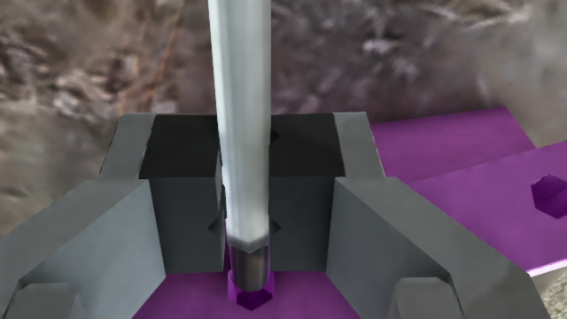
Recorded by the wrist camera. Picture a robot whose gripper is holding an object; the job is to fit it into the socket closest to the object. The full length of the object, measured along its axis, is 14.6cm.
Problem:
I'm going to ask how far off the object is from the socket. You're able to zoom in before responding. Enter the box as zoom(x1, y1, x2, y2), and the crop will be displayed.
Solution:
zoom(170, 129, 360, 319)
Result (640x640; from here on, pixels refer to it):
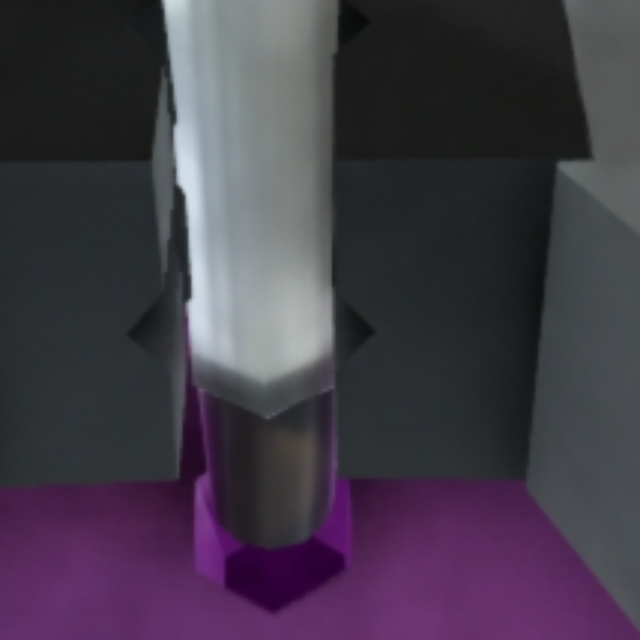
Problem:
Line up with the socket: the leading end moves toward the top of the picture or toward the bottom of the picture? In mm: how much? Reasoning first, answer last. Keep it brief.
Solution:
Leading end at (273, 508), socket at (272, 522)
Gap along the axis ≈ 3.6 mm
Pushed straight in, it lands at (275, 519)
Its miss has a component of 2.4 px toward the top of the picture
Scale that way ≈ 17.72 px/mm
Offset = 2.4 / 17.72 = 0.1 mm
=> 0.1 mm down
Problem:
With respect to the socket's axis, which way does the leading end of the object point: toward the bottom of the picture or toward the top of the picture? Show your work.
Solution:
Leading end at (273, 508)
30 mm back along its center line: (257, 98)
If it were straight, that would be at (251, 382)
The difference has a component of 306.3 px toward the top of the picture
At about 22.52 px/mm, that's 306.3 / 22.52 = 13.6 mm
Its tail end leans asin(13.6 / 30) = 27° that way, so its leading end points toward the bottom of the picture
=> Down
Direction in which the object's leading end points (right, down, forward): [-0.02, 0.76, 0.66]
